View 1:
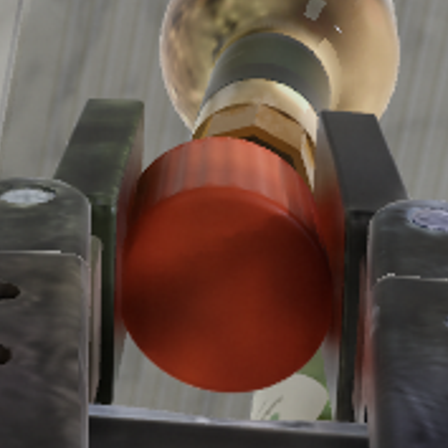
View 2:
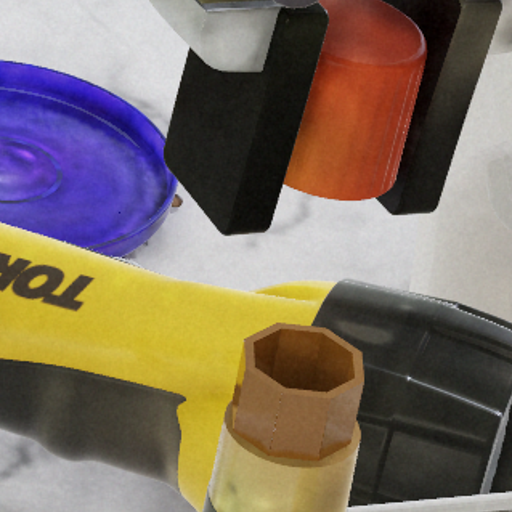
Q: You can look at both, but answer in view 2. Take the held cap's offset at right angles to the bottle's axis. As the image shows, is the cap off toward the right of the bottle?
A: No
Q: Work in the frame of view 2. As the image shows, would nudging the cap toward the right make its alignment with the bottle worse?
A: No
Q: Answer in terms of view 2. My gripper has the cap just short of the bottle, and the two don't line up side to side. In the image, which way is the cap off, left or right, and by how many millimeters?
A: Left, 4.1 mm
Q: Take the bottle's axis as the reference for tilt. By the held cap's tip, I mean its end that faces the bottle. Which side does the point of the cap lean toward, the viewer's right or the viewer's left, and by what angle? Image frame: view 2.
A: The viewer's left, 6°
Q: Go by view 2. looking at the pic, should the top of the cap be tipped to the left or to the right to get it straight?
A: left
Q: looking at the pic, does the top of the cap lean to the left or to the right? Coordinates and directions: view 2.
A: right
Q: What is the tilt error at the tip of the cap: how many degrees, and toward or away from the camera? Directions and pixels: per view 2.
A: 2° toward the camera
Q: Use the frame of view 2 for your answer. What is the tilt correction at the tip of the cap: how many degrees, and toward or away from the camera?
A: 2° away from the camera
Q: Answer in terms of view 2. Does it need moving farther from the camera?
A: No.
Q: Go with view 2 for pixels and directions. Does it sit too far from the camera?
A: Yes.
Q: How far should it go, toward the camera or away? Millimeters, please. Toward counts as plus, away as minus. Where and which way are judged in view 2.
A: +4.5 mm
